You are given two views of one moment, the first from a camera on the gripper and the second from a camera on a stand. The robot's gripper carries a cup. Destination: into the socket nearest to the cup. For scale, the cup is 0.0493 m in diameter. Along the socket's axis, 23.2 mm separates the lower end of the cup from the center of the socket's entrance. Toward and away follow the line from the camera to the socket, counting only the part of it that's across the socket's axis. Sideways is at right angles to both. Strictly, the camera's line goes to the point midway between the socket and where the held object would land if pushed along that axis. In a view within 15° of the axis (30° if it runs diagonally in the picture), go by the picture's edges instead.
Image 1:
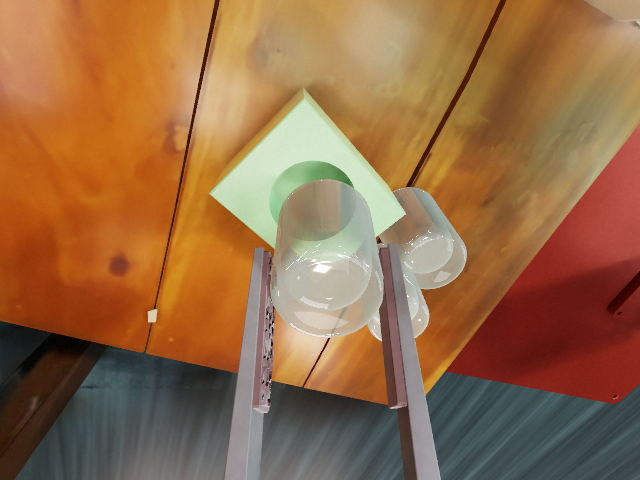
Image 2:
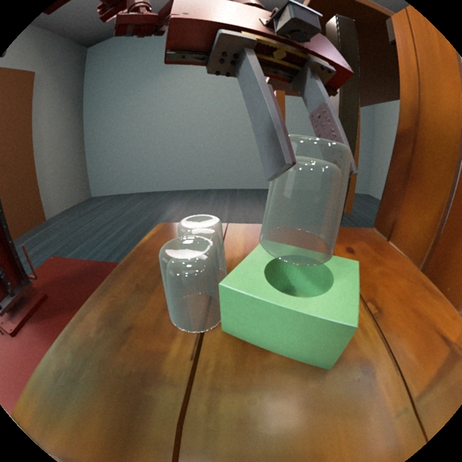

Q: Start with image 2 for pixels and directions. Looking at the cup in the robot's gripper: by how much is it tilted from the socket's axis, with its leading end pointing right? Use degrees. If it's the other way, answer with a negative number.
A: -5
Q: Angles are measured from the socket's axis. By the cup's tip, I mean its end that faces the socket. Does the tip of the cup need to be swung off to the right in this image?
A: Yes.
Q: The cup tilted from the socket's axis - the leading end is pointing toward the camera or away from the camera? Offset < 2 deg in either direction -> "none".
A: none
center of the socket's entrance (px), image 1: (313,203)
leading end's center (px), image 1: (325,224)
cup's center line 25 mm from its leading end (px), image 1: (325,245)
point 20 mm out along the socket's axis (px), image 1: (314,218)
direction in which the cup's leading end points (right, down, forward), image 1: [0.00, -0.44, 0.90]
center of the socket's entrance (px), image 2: (299,273)
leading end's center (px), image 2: (296,244)
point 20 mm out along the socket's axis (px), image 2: (304,248)
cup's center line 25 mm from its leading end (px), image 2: (304,208)
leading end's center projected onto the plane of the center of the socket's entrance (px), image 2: (291,273)
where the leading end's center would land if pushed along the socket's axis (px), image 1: (322,206)
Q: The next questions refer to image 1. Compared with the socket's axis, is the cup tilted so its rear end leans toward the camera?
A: yes
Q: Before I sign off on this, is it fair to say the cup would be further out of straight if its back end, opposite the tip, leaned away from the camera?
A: No
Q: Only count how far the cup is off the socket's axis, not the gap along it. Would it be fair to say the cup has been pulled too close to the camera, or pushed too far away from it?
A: pushed
